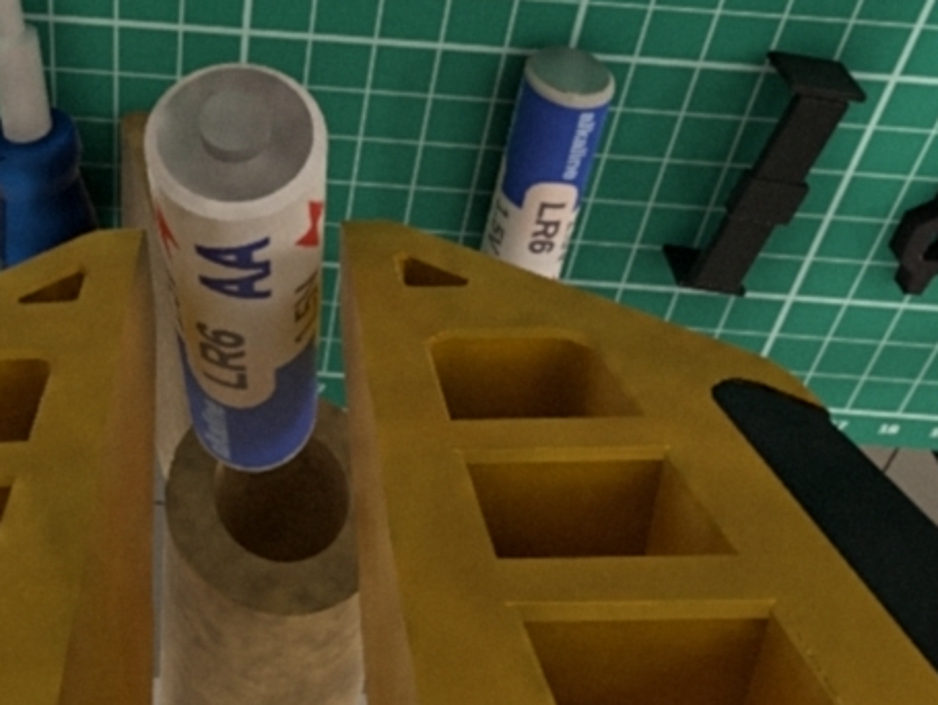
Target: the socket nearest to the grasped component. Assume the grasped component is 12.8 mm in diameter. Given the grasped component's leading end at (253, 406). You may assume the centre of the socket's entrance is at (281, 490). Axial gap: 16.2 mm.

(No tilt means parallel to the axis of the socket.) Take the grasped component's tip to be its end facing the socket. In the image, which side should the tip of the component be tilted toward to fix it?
Left
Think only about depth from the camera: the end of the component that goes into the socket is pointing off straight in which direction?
Away from the camera
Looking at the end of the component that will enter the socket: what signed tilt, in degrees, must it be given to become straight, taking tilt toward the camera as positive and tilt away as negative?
14°
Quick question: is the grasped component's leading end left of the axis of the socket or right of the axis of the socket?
left
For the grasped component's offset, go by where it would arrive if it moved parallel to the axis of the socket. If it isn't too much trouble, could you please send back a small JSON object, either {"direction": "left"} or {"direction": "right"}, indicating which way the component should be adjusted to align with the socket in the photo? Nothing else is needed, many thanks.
{"direction": "right"}
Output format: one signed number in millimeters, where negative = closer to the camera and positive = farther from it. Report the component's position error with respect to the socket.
-1.6
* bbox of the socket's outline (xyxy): [213, 426, 349, 562]
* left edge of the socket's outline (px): (213, 479)
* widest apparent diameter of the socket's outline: 141 px
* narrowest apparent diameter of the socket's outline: 131 px
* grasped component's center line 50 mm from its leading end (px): (234, 125)
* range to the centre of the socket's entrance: 13.3 cm
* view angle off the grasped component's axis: 20°
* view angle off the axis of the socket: 31°
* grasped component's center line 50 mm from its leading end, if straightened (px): (289, 6)
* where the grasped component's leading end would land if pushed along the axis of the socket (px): (244, 498)
